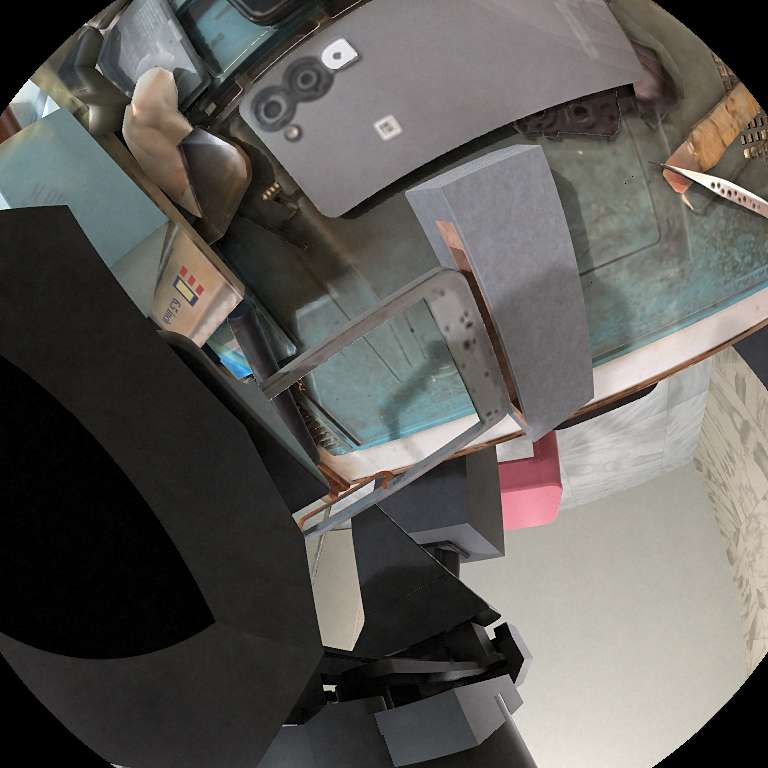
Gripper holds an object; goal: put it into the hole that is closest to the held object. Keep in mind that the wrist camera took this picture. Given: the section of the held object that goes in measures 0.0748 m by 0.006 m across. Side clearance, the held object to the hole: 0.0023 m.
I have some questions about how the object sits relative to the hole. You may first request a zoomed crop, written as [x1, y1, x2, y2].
[300, 170, 620, 490]
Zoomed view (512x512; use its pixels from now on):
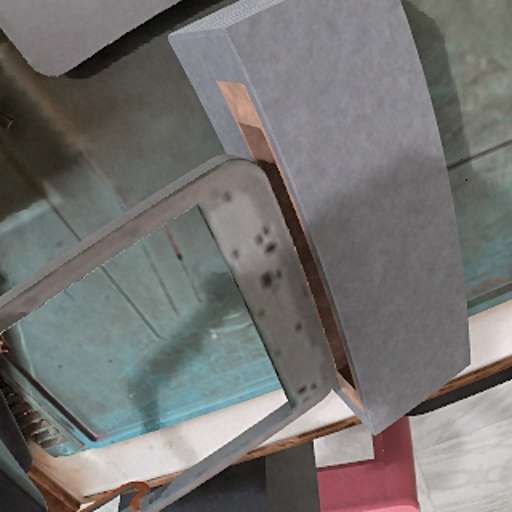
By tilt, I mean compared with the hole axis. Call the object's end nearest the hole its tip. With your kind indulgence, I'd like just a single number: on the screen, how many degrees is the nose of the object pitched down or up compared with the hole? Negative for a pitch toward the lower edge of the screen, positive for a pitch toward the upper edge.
+2°
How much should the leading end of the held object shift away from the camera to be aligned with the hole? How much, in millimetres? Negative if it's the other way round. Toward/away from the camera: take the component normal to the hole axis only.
-0.4
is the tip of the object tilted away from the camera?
yes
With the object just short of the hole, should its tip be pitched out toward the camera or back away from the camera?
Out toward the camera
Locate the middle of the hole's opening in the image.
(310, 274)
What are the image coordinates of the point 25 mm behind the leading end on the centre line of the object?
(217, 339)
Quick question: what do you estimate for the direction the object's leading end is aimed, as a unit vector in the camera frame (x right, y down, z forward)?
[0.83, -0.56, -0.02]
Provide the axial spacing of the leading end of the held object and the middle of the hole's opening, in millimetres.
2.4
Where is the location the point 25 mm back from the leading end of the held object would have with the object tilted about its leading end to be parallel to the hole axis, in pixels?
(215, 336)
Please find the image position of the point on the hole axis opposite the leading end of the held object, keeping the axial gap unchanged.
(302, 279)
